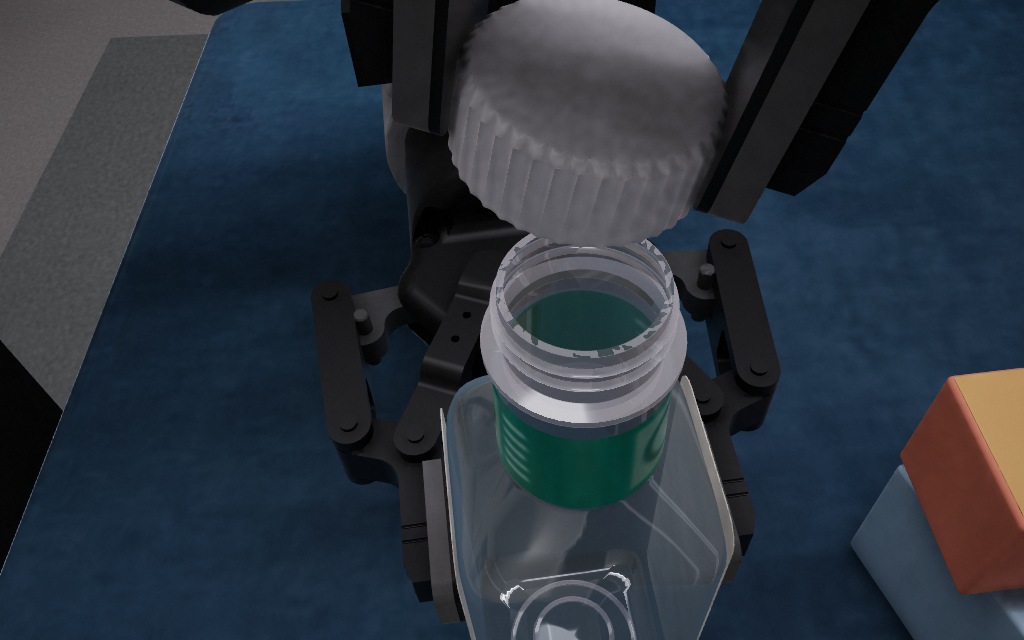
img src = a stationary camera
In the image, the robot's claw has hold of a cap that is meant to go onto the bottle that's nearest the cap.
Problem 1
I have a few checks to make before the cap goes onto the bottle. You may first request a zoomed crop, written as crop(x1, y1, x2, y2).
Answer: crop(450, 0, 910, 460)
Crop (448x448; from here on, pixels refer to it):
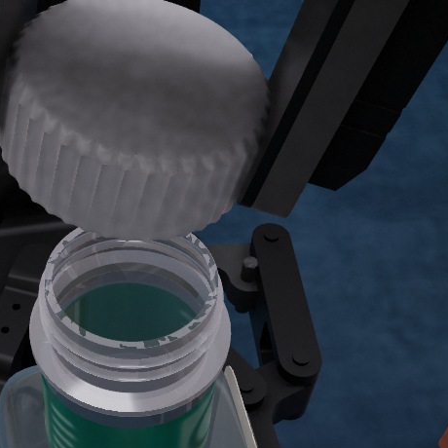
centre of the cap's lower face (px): x=123, y=146
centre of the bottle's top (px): x=130, y=276
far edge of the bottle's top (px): x=131, y=213
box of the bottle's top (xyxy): [43, 214, 218, 348]
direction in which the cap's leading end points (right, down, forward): [-0.15, 0.58, 0.80]
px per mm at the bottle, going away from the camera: 4.4

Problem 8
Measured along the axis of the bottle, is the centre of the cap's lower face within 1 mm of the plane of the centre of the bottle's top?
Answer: no
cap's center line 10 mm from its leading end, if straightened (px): x=123, y=90
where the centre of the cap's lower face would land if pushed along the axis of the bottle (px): x=122, y=275

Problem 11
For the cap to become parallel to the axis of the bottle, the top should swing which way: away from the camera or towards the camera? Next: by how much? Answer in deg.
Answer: 1.3 degrees away

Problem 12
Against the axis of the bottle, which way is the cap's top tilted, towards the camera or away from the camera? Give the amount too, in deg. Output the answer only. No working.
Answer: 1.3 degrees towards

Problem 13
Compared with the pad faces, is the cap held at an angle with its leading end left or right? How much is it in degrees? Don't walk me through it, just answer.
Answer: 0.3 degrees left
